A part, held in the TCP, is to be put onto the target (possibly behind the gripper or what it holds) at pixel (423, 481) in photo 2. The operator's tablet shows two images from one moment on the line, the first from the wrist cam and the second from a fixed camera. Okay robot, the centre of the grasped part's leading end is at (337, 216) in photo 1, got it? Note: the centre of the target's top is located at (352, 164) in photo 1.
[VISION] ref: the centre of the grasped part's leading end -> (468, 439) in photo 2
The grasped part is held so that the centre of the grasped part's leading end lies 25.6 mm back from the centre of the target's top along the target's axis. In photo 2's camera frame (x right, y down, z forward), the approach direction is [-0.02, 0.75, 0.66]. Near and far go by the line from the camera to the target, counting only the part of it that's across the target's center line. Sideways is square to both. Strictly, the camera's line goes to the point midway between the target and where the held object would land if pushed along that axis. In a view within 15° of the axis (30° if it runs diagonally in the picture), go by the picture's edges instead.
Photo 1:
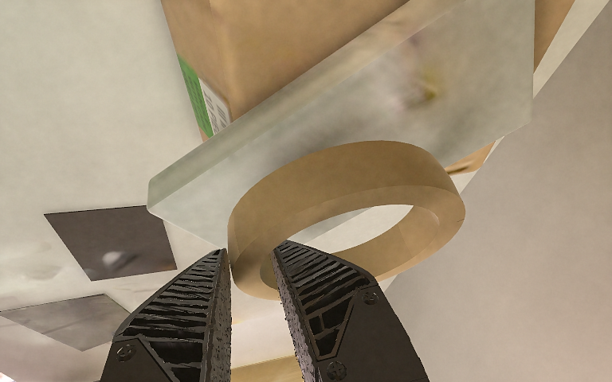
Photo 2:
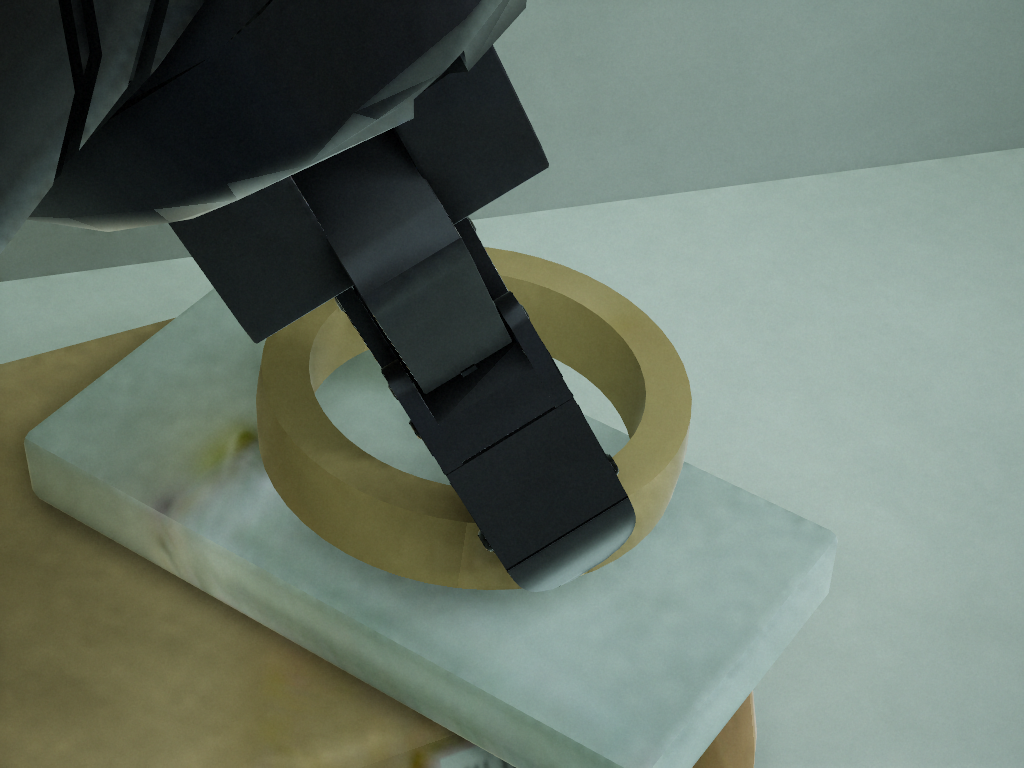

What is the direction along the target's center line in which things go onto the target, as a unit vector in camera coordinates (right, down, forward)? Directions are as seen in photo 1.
[-0.25, -0.73, 0.64]
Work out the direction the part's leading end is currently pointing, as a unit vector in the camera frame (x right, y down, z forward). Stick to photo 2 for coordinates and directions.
[-0.13, 0.76, 0.64]
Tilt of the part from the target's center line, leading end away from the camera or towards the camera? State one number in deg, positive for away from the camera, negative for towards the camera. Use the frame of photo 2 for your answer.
-1
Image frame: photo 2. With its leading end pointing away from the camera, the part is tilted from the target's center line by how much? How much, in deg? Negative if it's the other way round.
-1
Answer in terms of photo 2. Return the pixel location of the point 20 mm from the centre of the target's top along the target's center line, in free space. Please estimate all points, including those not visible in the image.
(422, 420)
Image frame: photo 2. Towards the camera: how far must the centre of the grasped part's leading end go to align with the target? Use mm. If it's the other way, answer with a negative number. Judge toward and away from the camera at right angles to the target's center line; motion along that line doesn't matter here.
-12.7
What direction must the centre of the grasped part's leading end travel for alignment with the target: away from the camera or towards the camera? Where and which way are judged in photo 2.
Away
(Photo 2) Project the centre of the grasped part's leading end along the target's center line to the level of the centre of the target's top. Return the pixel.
(468, 518)
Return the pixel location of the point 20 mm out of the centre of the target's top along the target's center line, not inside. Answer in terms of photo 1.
(367, 194)
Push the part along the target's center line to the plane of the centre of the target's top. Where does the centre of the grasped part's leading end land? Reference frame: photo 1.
(321, 176)
